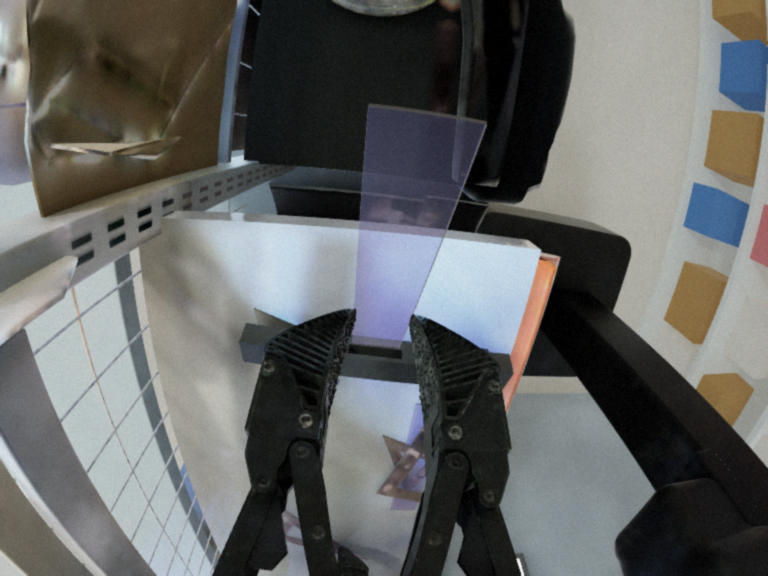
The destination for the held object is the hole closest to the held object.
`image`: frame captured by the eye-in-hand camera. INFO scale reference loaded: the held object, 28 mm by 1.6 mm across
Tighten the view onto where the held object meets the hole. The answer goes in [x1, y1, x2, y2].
[250, 160, 460, 370]
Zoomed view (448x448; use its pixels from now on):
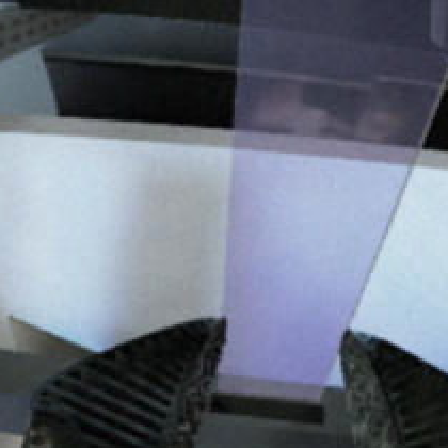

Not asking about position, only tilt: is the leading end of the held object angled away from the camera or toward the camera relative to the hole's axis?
away

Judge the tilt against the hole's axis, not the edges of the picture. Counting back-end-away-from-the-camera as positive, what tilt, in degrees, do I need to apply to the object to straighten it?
19 degrees

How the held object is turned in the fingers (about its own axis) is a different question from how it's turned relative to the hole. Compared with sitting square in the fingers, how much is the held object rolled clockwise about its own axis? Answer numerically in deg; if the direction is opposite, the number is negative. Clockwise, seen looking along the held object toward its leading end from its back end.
0

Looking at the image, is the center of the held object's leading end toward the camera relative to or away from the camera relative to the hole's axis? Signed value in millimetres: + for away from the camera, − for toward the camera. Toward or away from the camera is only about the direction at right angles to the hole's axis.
-1.6
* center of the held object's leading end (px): (268, 395)
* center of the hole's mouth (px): (267, 409)
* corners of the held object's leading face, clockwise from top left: (218, 388), (317, 398), (317, 403), (217, 393)
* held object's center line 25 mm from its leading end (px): (275, 363)
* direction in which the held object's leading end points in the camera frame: [-0.10, 0.47, 0.88]
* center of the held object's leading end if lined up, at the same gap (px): (270, 391)
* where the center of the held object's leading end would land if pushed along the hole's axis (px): (264, 413)
